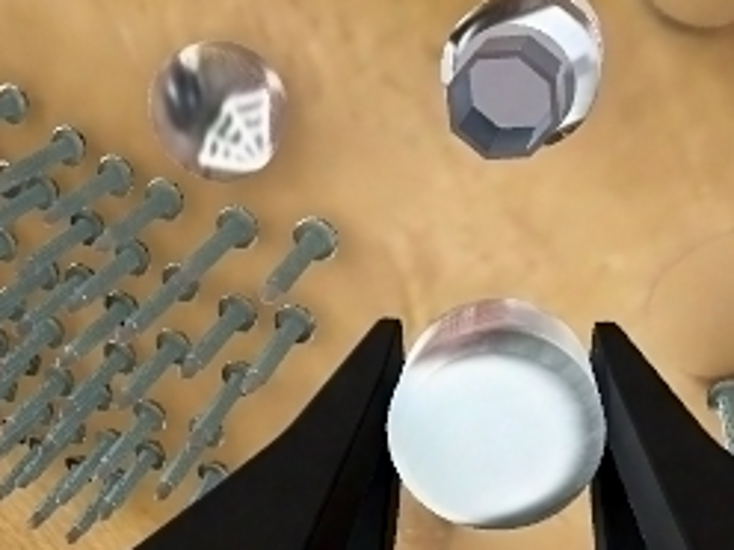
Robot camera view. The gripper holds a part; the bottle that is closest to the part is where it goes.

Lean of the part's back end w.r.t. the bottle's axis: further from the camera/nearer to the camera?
Nearer
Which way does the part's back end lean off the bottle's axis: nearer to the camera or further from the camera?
Nearer
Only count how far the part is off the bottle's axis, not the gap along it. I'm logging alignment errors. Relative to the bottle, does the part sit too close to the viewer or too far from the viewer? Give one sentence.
It sits too far from the viewer.
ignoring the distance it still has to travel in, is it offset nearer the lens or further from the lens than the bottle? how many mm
further from the lens, 25.8 mm
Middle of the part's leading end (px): (498, 390)
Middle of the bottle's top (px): (502, 105)
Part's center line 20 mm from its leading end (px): (495, 439)
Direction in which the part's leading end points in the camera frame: [0.00, 0.03, 1.00]
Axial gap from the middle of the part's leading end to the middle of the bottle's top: 46.5 mm
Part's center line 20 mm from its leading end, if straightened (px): (474, 483)
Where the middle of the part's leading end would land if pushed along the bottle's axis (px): (532, 252)
